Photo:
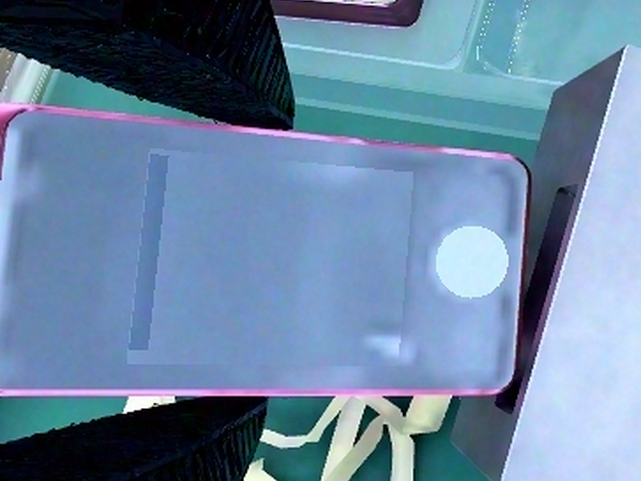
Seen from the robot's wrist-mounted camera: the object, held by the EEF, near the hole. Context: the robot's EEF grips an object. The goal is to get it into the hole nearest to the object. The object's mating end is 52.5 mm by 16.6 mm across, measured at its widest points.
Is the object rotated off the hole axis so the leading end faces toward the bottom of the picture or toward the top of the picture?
Up
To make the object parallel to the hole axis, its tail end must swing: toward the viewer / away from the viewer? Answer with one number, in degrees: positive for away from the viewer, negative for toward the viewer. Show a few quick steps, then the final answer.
If it were straight, the object would be seen about 76° from end-on
It's seen about 76° from end-on
Its tail end leans 76 - 76 = 0°
=> 0
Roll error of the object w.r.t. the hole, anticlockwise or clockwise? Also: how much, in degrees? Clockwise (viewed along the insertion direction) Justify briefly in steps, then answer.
Across its leading end, its midline runs from (510, 382) to (525, 167)
Matched to the hole, that would run from (511, 382) to (525, 167)
So it's rolled about 1° clockwise
=> Clockwise, 1°
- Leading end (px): (518, 273)
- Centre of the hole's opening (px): (536, 295)
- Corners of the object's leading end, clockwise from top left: (516, 170), (535, 164), (519, 387), (502, 377)
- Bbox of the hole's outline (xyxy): [494, 182, 579, 416]
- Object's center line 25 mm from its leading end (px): (404, 267)
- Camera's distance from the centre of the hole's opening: 21.6 cm
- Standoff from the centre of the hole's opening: 6.0 mm
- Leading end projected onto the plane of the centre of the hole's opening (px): (542, 280)
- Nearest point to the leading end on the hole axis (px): (511, 288)
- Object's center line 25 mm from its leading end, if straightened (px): (409, 242)
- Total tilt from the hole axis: 13°
